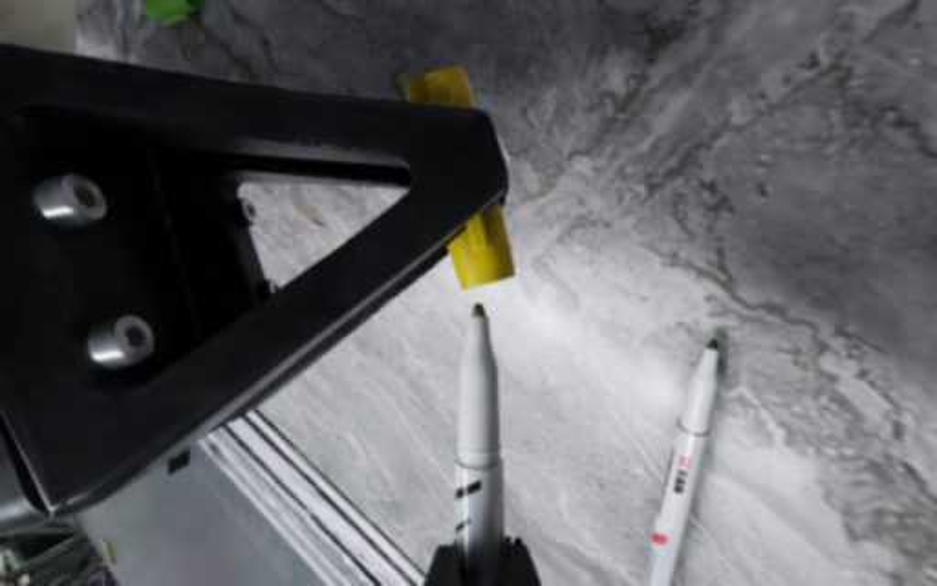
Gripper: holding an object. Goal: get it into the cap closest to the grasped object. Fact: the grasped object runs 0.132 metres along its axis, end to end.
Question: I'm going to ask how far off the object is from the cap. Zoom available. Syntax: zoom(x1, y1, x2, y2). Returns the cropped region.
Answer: zoom(370, 250, 580, 460)
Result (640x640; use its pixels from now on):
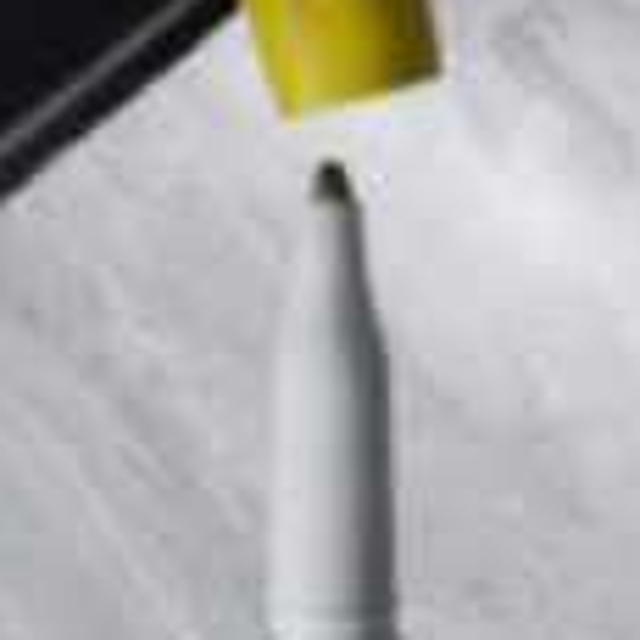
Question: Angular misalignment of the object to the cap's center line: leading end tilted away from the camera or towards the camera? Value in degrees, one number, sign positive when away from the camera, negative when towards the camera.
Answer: 5
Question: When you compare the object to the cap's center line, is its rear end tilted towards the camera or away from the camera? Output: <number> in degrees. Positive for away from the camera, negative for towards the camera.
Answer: -5
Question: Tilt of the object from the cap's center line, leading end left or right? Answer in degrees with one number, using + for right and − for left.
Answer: 15
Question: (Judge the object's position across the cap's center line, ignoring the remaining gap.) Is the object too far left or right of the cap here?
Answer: left
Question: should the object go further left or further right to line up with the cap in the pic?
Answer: further right
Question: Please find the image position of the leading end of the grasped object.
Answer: [331, 159]
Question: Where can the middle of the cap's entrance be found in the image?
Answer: [362, 98]
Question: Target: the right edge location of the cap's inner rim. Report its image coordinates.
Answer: [435, 78]
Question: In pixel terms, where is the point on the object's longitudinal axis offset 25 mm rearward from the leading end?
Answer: [333, 530]
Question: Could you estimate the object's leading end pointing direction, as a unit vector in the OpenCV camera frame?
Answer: [0.00, -1.00, 0.03]
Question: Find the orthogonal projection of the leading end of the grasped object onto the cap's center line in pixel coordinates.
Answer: [377, 153]
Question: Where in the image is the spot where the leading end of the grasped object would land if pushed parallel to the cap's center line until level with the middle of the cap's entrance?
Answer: [317, 107]
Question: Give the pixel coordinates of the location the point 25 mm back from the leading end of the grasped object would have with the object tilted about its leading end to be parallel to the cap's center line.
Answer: [424, 509]
